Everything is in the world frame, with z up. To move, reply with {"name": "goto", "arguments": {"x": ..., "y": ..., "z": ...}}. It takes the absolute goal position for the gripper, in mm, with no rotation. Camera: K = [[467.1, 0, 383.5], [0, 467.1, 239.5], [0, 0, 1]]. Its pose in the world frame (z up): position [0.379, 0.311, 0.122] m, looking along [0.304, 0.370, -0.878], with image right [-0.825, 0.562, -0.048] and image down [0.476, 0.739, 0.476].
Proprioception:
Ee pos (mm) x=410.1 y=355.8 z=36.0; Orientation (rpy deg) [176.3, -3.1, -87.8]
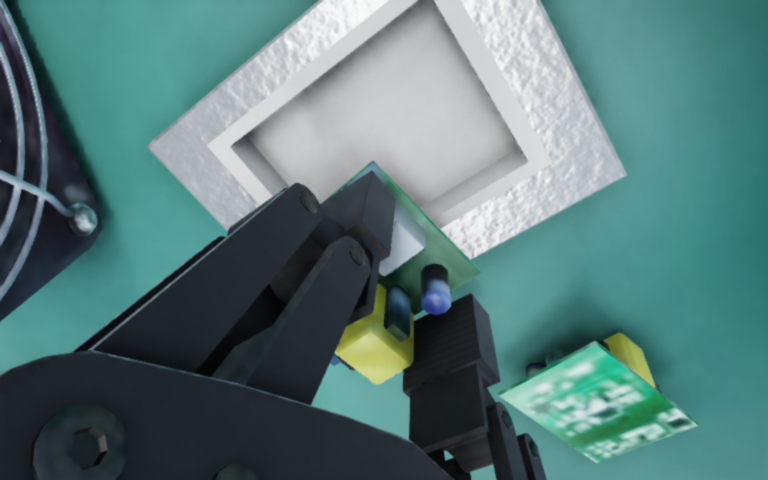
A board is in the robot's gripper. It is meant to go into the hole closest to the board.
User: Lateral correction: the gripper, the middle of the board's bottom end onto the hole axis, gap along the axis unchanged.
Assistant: {"name": "goto", "arguments": {"x": 389.4, "y": 336.3, "z": 36.0}}
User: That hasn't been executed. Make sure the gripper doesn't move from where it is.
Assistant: {"name": "goto", "arguments": {"x": 410.1, "y": 355.8, "z": 36.0}}
